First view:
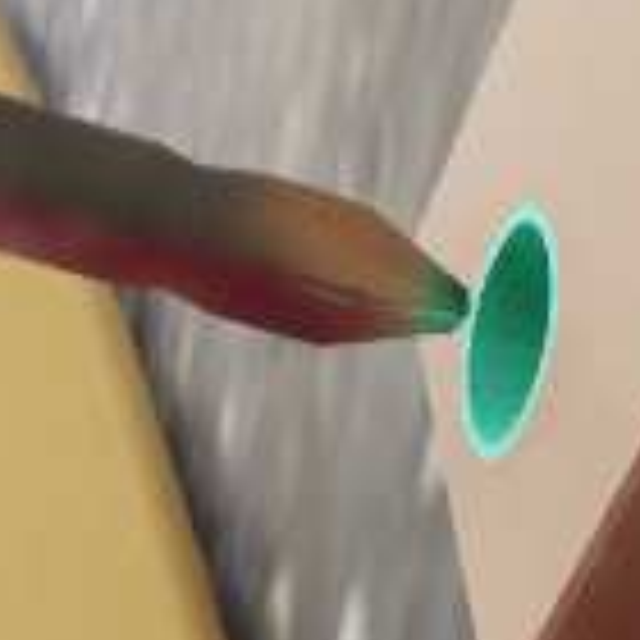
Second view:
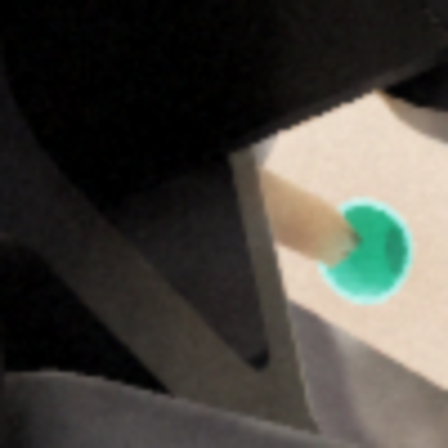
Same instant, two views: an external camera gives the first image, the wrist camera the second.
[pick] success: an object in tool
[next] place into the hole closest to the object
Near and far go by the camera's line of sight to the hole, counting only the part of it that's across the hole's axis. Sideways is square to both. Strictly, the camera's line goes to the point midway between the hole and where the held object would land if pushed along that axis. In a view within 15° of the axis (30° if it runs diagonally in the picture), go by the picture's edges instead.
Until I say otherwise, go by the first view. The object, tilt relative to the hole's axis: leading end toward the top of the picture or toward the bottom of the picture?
down
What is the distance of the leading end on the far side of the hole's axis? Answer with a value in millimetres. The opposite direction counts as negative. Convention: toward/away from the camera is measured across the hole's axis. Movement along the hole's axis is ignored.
0.8
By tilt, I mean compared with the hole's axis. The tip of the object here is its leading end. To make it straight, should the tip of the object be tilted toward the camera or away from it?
The tip should be tilted 9.6° toward the camera.
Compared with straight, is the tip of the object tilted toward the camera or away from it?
The tip is tilted 9.6° away from the camera.
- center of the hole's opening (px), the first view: (507, 334)
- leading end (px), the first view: (469, 314)
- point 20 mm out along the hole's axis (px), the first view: (107, 285)
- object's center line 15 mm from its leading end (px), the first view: (197, 233)
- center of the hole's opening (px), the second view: (364, 251)
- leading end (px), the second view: (350, 247)
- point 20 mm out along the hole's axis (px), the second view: (286, 256)
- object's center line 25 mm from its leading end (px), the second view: (282, 212)
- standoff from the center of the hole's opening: 1.8 mm
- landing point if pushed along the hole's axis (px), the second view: (357, 246)
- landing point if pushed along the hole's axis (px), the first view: (504, 318)
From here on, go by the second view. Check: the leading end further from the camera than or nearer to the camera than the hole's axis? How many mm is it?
further, 0.9 mm
